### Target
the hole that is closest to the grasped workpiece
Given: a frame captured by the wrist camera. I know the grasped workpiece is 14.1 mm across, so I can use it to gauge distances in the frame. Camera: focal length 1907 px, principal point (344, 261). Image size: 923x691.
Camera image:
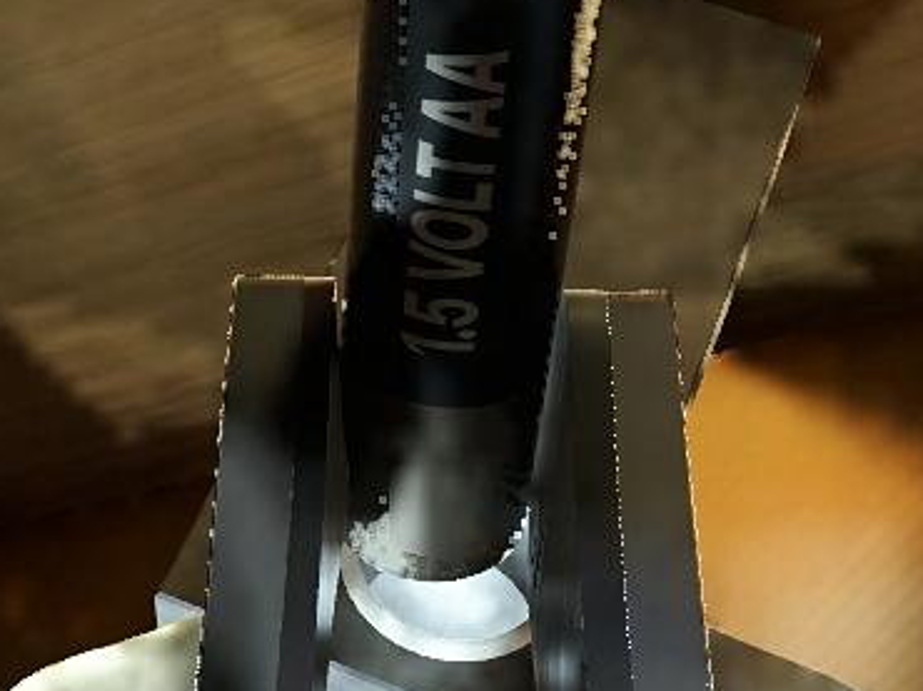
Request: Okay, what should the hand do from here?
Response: Swing the grasped workpiece's back end 15° closer to the camera, pivoting on its leading end. Shift the grasped workpiece 3 mm right. Then push it straight in.
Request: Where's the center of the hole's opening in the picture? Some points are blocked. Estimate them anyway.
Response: (457, 550)
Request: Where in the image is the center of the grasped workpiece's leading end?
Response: (426, 525)
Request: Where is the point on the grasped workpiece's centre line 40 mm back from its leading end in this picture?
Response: (476, 62)
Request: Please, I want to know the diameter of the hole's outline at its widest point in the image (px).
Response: 199 px
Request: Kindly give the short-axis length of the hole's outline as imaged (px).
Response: 176 px
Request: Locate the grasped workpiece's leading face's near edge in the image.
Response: (414, 595)
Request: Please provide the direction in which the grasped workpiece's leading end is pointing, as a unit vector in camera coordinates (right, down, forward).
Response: [-0.05, 0.78, 0.63]
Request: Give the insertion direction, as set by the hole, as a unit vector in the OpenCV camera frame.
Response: [-0.03, 0.59, 0.81]
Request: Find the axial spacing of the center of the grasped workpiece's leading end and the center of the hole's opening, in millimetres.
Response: 4 mm
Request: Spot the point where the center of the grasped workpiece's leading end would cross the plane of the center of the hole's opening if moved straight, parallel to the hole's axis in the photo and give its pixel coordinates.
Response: (422, 549)
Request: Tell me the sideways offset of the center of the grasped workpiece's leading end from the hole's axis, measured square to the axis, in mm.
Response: 3 mm
